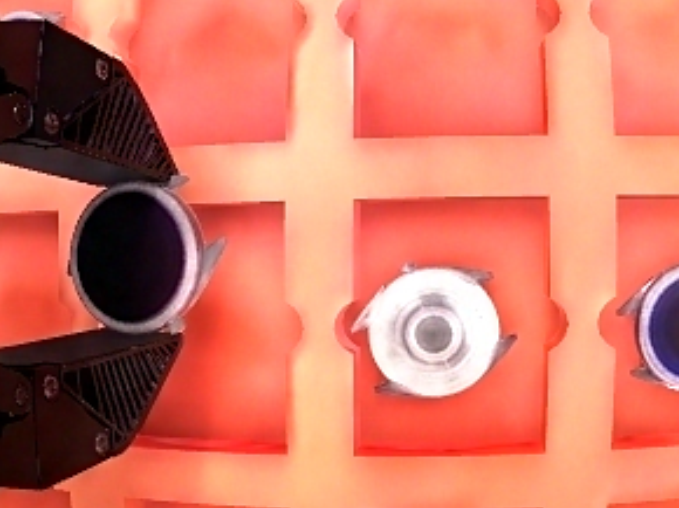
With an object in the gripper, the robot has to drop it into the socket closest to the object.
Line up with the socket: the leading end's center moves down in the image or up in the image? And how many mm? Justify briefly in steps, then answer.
Leading end at (146, 257), socket at (195, 330)
Gap along the axis ≈ 29.2 mm
Pushed straight in, it lands at (184, 256)
Its miss has a component of 74.1 px up in the image
Scale that way ≈ 3.12 px/mm
Offset = 74.1 / 3.12 = 23.7 mm
Answer: Down, 23.7 mm
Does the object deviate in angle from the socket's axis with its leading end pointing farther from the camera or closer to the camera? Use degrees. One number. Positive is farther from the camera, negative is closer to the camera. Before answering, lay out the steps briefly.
If it were straight, the object would be seen about 25° from end-on
It's seen about 30° from end-on
Its back end leans 30 - 25 = 5° farther from the camera, so its leading end points closer to the camera
Answer: -5
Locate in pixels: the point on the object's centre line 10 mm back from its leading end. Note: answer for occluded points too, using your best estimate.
(128, 257)
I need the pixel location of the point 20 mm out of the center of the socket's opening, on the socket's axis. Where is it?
(171, 337)
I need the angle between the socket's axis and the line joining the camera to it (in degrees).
22 deg
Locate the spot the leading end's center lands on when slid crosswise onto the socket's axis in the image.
(159, 340)
